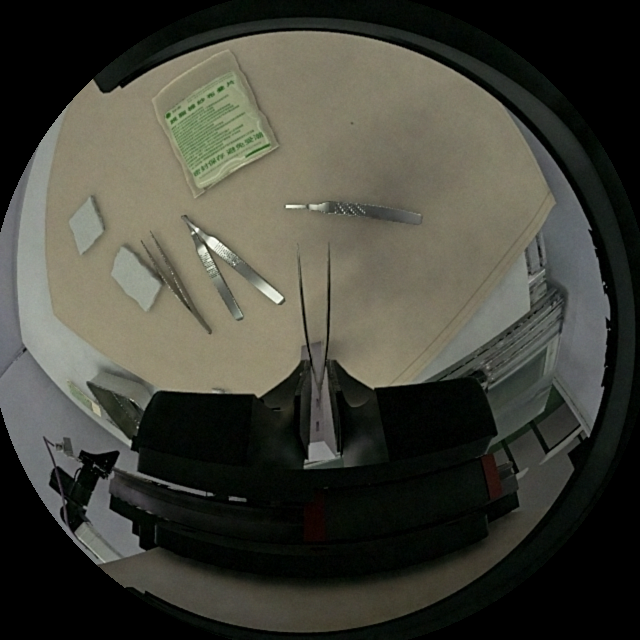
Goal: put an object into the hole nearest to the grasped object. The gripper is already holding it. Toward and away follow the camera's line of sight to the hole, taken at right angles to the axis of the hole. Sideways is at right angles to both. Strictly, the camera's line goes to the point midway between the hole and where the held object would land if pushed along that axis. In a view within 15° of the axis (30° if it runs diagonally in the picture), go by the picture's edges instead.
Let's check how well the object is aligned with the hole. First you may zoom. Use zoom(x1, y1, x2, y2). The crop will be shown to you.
zoom(280, 340, 380, 440)
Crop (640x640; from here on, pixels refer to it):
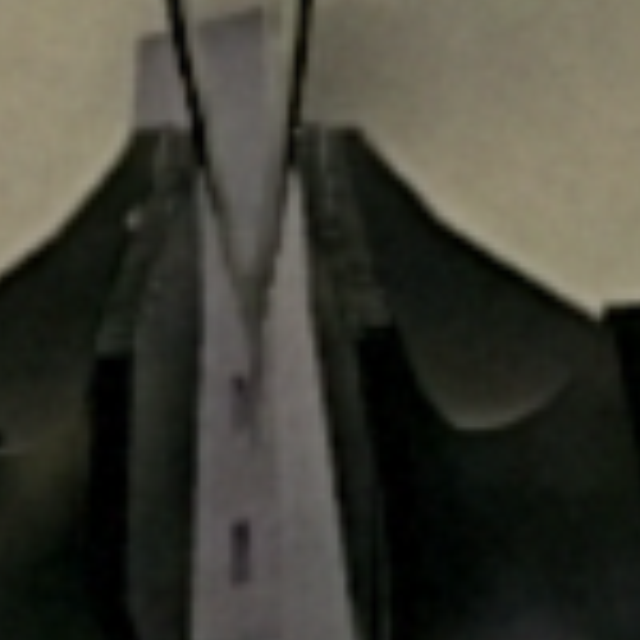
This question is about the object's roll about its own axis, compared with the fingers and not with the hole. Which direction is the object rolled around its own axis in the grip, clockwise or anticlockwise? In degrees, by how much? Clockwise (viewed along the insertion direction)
Unclear from this view: somewhere between 21.0° clockwise and 8.0° anticlockwise. A closer look or another angle would help.
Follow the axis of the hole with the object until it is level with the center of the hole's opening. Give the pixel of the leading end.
(260, 440)
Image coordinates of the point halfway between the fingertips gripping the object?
(245, 110)
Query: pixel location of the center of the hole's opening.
(238, 403)
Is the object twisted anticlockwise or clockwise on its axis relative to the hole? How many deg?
Can't tell exactly from this view: probably between 16.0° clockwise and 13.0° anticlockwise. I'd look again from closer, or from another side.
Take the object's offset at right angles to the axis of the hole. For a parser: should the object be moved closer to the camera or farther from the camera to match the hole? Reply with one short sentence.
It should be moved farther from the camera.
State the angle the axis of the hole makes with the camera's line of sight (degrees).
40.0
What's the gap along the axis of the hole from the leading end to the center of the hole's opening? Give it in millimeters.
1.4 mm
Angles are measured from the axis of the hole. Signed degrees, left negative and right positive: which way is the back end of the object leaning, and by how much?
+10.9°
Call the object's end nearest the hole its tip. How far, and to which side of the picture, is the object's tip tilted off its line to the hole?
10.9° to the left
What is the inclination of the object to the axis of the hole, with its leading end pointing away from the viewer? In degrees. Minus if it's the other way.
14.7
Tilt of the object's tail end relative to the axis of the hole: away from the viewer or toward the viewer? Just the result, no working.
toward
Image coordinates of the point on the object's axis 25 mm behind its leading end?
(252, 339)
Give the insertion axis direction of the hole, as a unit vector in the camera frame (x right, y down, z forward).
[0.30, 0.80, 0.52]
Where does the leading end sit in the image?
(257, 434)
